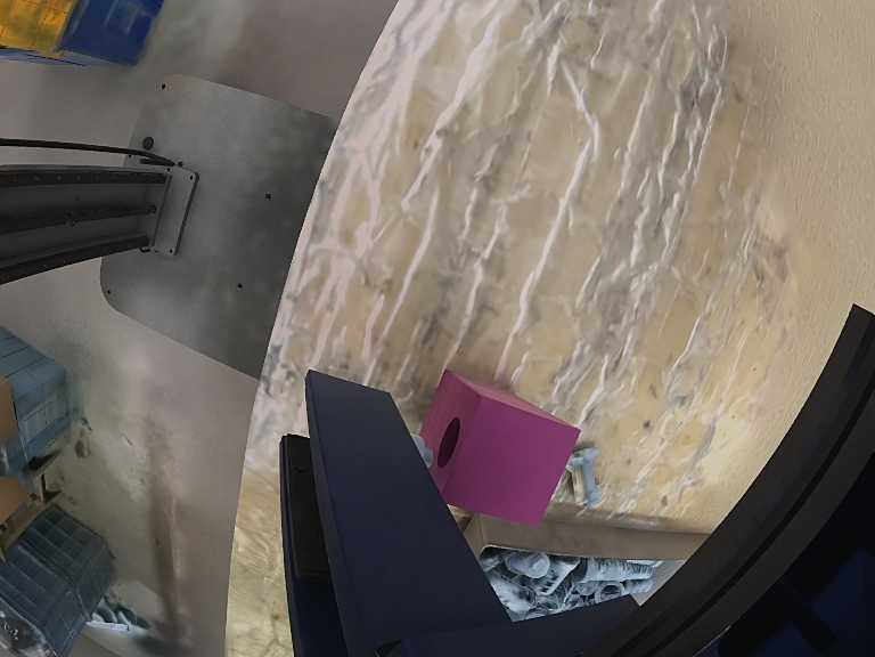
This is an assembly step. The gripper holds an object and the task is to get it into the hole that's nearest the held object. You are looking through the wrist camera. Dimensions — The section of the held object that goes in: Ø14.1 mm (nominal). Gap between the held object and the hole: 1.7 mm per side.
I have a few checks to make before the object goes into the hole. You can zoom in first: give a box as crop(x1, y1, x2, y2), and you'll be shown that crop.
crop(340, 380, 490, 530)
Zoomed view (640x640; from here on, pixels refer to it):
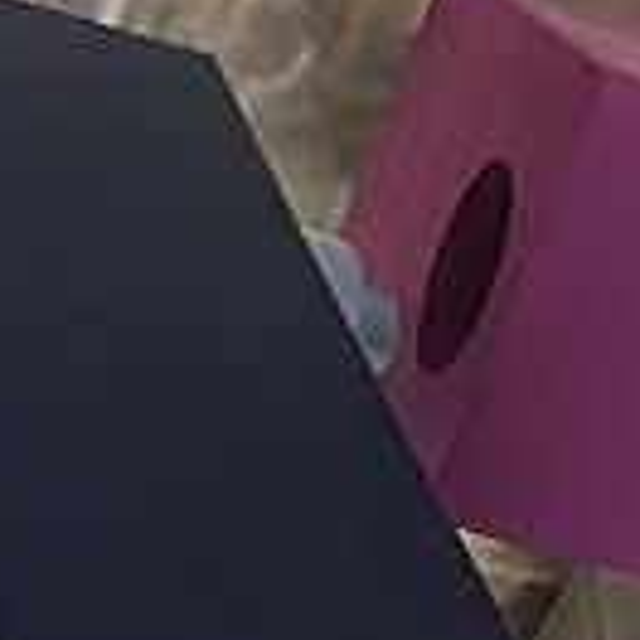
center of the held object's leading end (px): [375, 349]
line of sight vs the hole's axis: 74.3°
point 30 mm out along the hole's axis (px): [78, 132]
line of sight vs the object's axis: 68.3°
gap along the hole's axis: 4 mm
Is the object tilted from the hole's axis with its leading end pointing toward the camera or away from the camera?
away
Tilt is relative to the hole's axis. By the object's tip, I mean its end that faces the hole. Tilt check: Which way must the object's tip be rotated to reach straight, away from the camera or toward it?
The tip must be rotated 7.9° toward the camera.
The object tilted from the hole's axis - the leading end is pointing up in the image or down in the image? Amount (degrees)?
up, 0.9°
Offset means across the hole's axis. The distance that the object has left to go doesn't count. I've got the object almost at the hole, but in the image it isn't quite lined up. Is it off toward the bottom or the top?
bottom
